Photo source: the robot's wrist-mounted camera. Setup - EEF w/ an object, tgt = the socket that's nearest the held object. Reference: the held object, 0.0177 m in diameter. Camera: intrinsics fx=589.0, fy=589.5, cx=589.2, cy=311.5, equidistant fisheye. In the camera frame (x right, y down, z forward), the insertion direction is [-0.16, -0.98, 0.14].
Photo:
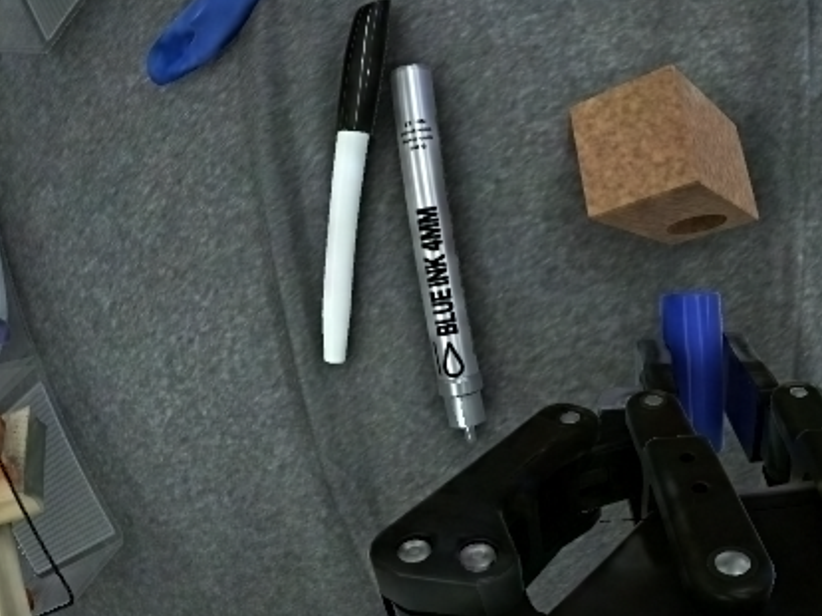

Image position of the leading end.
[689, 293]
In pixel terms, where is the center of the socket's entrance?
[696, 224]
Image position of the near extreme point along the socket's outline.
[695, 216]
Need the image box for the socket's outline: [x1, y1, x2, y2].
[665, 214, 727, 234]
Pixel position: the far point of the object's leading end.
[690, 293]
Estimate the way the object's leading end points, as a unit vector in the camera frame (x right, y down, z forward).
[-0.05, -1.00, -0.02]
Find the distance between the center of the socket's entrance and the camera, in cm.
18.3 cm
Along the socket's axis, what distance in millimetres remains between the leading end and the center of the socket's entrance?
21.6 mm
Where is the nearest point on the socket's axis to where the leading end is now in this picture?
[710, 293]
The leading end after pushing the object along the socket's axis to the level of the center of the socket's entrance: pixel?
[675, 222]
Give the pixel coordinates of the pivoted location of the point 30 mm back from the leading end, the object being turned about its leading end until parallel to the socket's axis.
[708, 396]
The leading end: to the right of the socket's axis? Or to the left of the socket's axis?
Left
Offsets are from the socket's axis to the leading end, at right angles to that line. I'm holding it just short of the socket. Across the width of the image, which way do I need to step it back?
To the right.
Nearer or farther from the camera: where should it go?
farther
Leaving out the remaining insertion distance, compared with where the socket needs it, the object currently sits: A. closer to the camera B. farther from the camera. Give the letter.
A
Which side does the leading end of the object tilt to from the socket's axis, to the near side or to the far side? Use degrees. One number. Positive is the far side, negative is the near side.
-8
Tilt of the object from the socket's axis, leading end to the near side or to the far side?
Near side
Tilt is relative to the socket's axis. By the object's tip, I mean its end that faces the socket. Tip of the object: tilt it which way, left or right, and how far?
8° to the left
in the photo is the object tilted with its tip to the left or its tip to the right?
right
